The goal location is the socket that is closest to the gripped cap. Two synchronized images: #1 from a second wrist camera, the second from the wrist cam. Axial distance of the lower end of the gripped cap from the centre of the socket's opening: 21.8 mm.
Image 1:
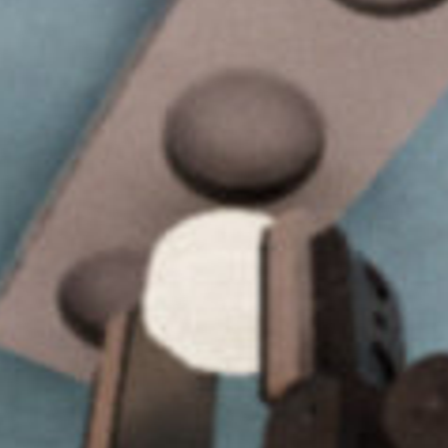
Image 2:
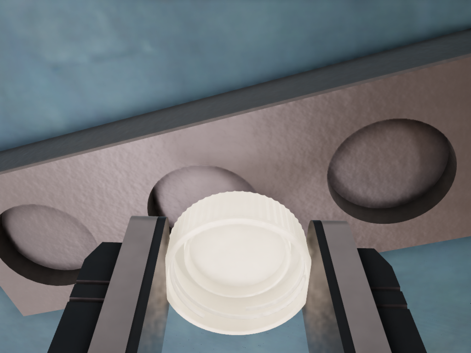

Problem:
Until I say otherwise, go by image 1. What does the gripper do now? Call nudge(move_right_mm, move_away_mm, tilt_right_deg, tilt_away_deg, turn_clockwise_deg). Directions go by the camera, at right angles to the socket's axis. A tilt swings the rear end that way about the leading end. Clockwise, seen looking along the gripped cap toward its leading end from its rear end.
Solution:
nudge(1.2, -12.8, 0, -5, 0)
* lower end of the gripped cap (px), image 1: (233, 270)
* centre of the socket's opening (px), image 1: (243, 140)
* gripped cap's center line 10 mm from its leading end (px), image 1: (231, 312)
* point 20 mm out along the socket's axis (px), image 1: (242, 204)
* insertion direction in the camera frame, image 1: [0.03, -0.71, 0.70]
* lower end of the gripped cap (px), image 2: (237, 246)
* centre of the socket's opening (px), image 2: (205, 213)
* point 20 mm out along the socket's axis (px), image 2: (195, 268)
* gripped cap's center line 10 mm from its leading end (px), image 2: (237, 278)
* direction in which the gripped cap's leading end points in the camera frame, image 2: [0.00, -0.51, 0.86]
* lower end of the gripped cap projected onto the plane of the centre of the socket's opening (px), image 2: (242, 187)
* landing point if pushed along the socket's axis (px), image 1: (235, 197)
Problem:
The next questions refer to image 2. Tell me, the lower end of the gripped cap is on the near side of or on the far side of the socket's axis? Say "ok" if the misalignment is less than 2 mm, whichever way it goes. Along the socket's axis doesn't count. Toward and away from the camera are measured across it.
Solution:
near side
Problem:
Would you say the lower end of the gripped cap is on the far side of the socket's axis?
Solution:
no
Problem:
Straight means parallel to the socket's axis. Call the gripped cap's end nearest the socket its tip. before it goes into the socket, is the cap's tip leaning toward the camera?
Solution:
no
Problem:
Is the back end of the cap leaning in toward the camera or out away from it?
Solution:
toward
